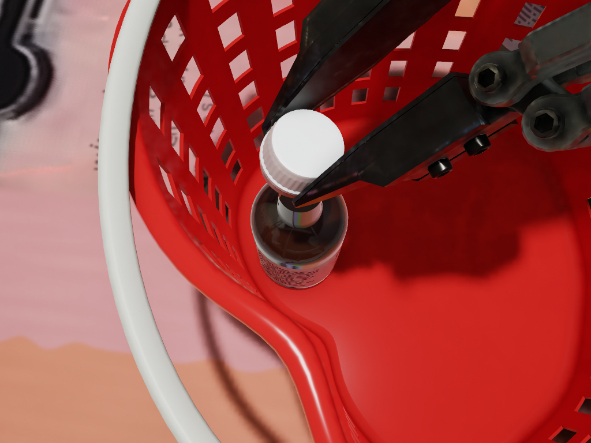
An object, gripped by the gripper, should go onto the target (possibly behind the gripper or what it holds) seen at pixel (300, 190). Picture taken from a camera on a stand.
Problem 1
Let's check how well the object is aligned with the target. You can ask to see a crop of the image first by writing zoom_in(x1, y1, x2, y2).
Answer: zoom_in(220, 100, 370, 250)
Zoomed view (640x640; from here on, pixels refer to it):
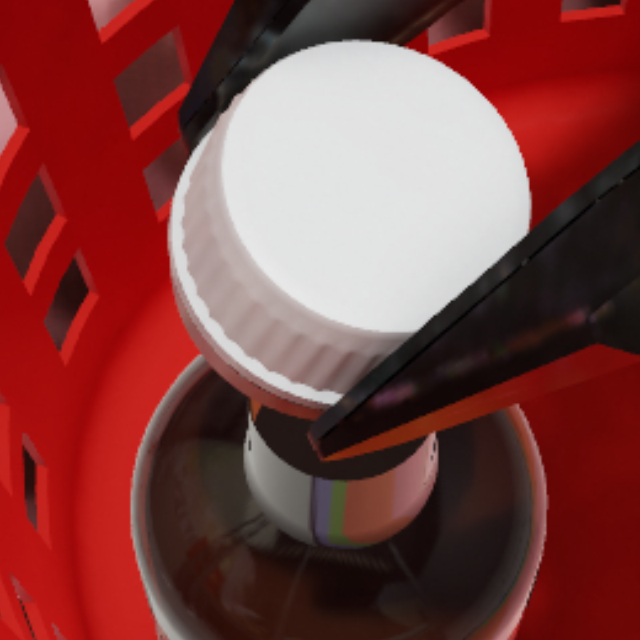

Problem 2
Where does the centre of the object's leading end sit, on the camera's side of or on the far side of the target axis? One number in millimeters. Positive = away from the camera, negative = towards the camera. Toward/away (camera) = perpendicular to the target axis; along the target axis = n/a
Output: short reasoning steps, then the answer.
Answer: Leading end at (320, 279), target at (343, 387)
Gap along the axis ≈ 11.7 mm
Pushed straight on, it lands at (319, 341)
Its miss has a component of 44.9 px away from the camera
Scale that way ≈ 12.72 px/mm
Offset = 44.9 / 12.72 = 3.5 mm
=> 3.5

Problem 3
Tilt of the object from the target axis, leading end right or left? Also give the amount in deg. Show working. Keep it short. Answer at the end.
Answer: Leading end at (320, 279)
10 mm back along its center line: (357, 217)
If it were straight, that would be at (321, 218)
The difference has a component of 36.5 px right
At about 15.46 px/mm, that's 36.5 / 15.46 = 2.4 mm
Its upper end leans asin(2.4 / 10) = 14° that way, so its leading end points left
=> Left, 14 deg

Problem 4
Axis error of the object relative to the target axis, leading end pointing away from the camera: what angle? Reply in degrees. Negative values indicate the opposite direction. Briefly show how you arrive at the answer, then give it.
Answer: Leading end at (320, 279)
10 mm back along its center line: (357, 217)
If it were straight, that would be at (321, 218)
The difference has a component of 3.6 px away from the camera
At about 14.18 px/mm, that's 3.6 / 14.18 = 0.3 mm
Its upper end leans asin(0.3 / 10) = 2° that way, so its leading end points towards the camera
=> -2
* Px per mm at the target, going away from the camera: 12.8
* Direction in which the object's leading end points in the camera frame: [-0.24, 0.30, 0.92]
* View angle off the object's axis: 28 deg
